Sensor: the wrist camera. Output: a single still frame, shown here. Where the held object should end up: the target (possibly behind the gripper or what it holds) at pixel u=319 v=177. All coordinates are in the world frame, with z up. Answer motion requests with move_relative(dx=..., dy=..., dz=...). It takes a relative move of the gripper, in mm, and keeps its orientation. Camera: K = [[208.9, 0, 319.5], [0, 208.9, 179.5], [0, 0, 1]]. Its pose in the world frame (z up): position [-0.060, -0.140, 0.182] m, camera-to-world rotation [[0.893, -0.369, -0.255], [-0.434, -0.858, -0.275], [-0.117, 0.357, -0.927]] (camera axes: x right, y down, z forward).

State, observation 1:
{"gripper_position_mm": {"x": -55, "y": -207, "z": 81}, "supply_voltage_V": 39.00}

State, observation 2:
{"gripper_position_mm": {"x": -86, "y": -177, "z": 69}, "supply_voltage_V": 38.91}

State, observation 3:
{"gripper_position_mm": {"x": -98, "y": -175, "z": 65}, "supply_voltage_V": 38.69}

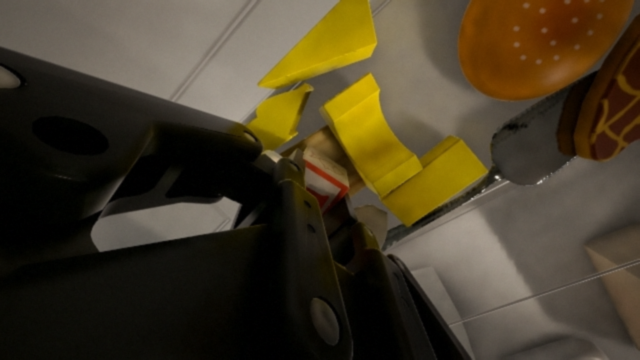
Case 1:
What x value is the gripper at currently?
-98 mm
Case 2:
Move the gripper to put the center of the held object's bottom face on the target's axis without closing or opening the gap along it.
move_relative(dx=1, dy=-3, dz=0)
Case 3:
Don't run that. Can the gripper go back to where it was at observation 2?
move_relative(dx=12, dy=-2, dz=4)
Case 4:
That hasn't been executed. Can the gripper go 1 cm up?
move_relative(dx=0, dy=0, dz=10)
